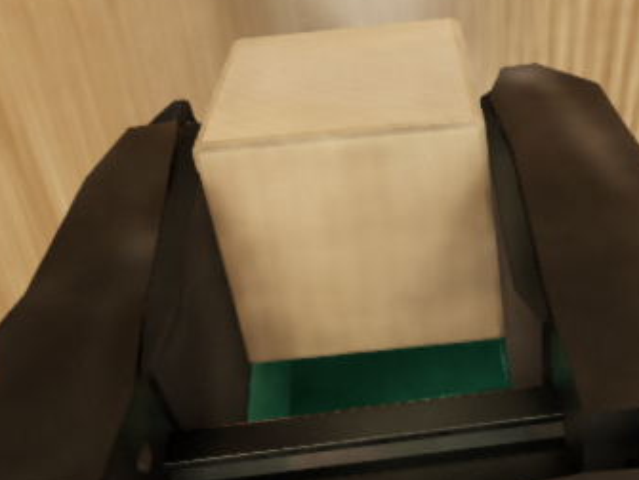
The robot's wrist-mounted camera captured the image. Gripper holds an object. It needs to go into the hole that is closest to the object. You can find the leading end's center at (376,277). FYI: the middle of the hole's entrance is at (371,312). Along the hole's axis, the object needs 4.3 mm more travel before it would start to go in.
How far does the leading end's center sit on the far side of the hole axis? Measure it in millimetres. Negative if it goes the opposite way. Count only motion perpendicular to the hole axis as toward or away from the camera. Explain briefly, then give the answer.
Leading end at (376,277), hole at (371,312)
Gap along the axis ≈ 4.3 mm
Pushed straight in, it lands at (383,301)
Its miss has a component of 7.1 px farther from the camera
Scale that way ≈ 5.27 px/mm
Offset = 7.1 / 5.27 = 1.3 mm
=> +1.3
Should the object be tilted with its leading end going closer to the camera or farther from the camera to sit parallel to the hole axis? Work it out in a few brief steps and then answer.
Leading end at (376,277)
30 mm back along its center line: (345,69)
If it were straight, that would be at (324,86)
The difference has a component of 12.7 px farther from the camera
At about 4.11 px/mm, that's 12.7 / 4.11 = 3.1 mm
Its tail end leans asin(3.1 / 30) = 6° that way, so its leading end points closer to the camera
=> Farther
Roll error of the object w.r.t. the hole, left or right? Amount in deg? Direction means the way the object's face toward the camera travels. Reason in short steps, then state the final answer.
Across its leading end, its midline runs from (260,289) to (493,265)
Matched to the hole, that would run from (260,291) to (493,264)
So it's rolled about 1° left
=> Left, 1°
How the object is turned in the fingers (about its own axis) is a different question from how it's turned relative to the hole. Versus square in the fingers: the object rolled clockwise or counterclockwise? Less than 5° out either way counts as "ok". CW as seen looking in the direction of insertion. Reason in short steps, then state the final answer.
Across its leading end, its midline runs from (260,289) to (493,265)
Square in the fingers, that would run from (260,291) to (493,264)
So it's rolled about 1° clockwise
=> ok
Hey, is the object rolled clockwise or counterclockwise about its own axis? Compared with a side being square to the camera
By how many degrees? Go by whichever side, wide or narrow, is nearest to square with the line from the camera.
Clockwise, 6°
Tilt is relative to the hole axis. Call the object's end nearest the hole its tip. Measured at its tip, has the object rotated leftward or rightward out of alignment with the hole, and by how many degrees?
Leftward, 6°
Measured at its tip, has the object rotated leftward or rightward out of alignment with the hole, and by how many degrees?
Leftward, 6°
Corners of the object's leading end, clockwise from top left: (274,228), (483,206), (507,341), (243,367)
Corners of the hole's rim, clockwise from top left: (263,256), (476,218), (507,383), (240,429)
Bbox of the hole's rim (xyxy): [240, 218, 507, 429]
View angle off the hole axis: 46°
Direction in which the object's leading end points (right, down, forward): [0.11, 0.91, 0.41]
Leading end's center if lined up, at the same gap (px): (364,289)
